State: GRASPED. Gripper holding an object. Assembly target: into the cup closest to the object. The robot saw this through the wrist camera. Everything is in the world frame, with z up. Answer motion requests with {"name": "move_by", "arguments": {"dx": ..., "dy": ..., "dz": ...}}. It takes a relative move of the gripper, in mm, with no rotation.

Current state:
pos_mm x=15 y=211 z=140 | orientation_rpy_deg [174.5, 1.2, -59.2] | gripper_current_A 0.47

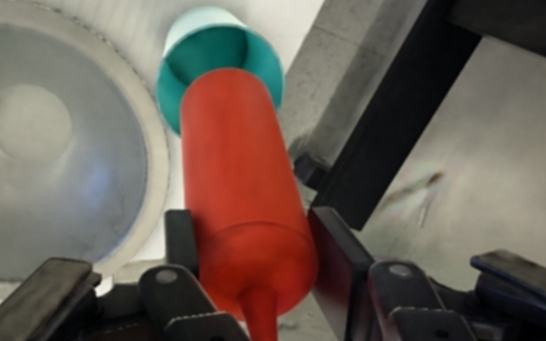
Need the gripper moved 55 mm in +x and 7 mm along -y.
{"name": "move_by", "arguments": {"dx": 55, "dy": -7, "dz": 0}}
